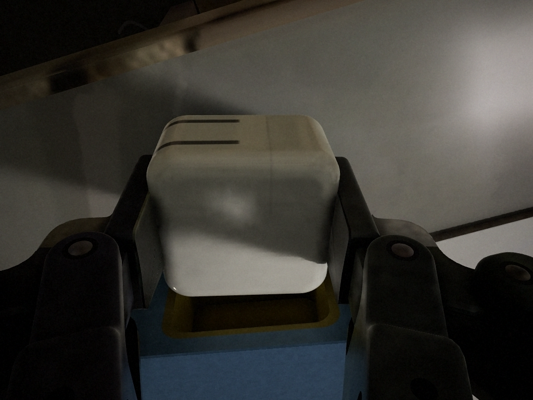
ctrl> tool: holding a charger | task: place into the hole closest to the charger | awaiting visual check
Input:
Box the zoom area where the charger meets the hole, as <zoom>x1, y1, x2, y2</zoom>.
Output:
<zoom>130, 60, 450, 380</zoom>
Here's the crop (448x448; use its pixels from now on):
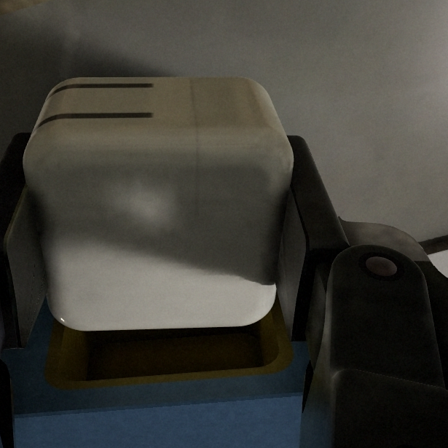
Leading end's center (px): [162, 289]
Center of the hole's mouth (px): [167, 316]
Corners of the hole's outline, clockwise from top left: [72, 276], [259, 262], [283, 365], [55, 383]
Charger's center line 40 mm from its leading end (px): [159, 124]
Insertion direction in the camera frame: [0.05, 0.80, 0.60]
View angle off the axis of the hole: 41.0°
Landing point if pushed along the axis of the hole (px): [165, 316]
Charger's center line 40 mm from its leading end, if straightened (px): [143, 130]
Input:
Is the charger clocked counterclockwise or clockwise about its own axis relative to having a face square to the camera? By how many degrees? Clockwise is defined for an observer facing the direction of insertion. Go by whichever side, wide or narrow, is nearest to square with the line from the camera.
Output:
Clockwise, 0.2°
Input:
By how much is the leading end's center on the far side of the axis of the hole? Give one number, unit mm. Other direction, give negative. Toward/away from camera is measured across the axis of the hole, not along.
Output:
+0.1
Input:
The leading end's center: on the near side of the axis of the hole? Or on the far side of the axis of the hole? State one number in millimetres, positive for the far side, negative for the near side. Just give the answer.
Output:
+0.1
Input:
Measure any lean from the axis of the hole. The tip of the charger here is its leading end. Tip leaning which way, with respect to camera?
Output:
Toward the camera.
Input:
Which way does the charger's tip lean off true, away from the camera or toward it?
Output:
Toward
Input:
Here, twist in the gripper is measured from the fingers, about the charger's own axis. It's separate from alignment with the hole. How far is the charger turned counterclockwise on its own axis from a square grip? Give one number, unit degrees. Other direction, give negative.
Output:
+0.5
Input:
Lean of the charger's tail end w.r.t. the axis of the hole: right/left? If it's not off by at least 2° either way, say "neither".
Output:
Right
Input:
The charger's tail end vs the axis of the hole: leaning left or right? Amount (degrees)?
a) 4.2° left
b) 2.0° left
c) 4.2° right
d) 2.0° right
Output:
c
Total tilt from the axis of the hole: 5.0°
